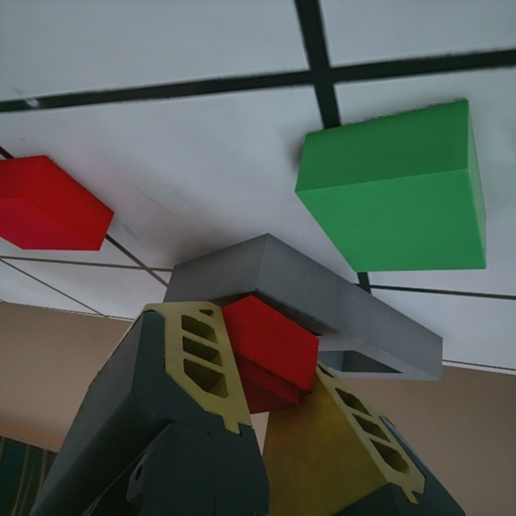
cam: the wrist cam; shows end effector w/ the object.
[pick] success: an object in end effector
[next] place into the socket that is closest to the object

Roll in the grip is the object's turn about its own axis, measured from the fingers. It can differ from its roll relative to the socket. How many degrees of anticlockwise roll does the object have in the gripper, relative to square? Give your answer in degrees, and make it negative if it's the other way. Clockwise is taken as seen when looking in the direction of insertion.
-8
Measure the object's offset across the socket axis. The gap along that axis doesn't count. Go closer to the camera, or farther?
Farther.
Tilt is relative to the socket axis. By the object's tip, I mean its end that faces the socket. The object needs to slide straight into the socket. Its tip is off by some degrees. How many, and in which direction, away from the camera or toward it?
13 degrees, away from the camera.
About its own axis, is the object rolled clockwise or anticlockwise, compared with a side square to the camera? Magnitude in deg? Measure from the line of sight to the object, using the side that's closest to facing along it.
Clockwise, 36 degrees
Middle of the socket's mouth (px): [258, 323]
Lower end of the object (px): [255, 329]
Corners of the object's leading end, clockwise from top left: [194, 320], [251, 294], [320, 339], [259, 356]
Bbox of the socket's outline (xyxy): [195, 302, 323, 339]
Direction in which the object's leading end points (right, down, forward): [0.19, -0.78, 0.59]
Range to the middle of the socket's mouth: 16.8 cm
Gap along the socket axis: 7.1 mm
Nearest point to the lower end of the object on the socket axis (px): [254, 341]
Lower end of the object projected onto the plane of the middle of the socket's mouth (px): [260, 310]
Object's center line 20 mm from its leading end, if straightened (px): [243, 387]
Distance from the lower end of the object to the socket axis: 18.5 mm
